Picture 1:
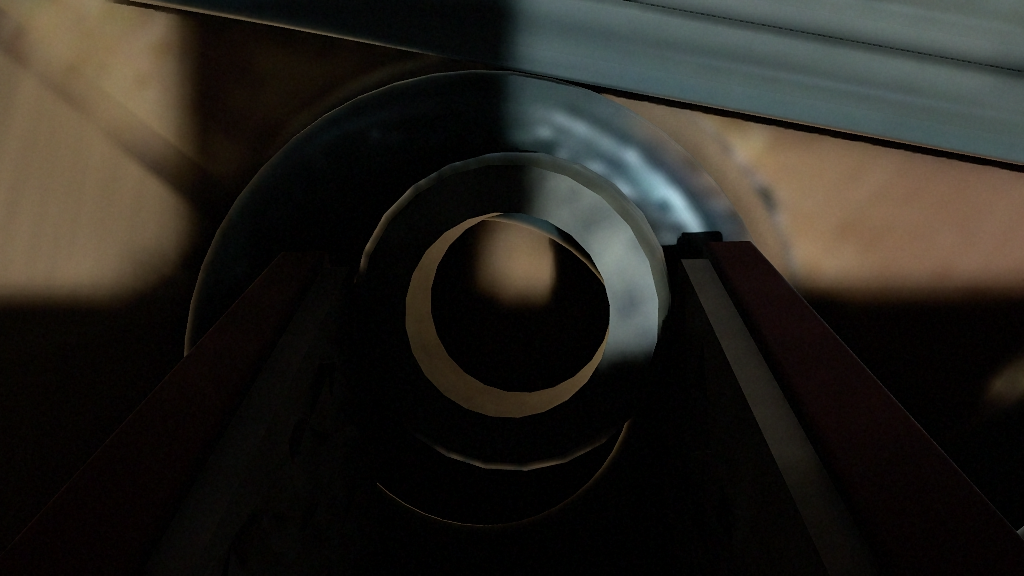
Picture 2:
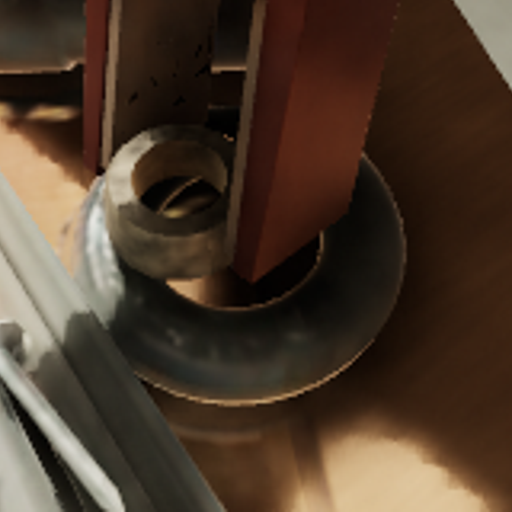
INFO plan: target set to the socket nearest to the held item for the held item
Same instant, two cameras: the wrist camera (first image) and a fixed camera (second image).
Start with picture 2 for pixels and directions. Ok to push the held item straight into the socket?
Not yet. Tilt the held item's back end 3.4 degrees left, pivoting on its leading end. Shift the held item 8 mm right. Then guide it straight in.
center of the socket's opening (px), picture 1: (471, 382)
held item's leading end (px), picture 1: (520, 302)
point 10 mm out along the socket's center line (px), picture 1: (453, 404)
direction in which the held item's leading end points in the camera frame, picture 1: [0.12, -0.09, 0.99]
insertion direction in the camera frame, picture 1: [0.08, -0.05, 1.00]
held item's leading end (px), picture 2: (181, 212)
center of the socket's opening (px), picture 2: (233, 214)
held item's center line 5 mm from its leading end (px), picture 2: (179, 191)
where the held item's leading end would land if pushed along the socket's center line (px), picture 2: (183, 228)
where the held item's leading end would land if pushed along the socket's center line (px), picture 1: (523, 299)
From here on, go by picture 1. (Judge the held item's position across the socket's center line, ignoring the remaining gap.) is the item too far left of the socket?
no
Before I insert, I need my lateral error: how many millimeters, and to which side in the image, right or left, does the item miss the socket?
4 mm, right
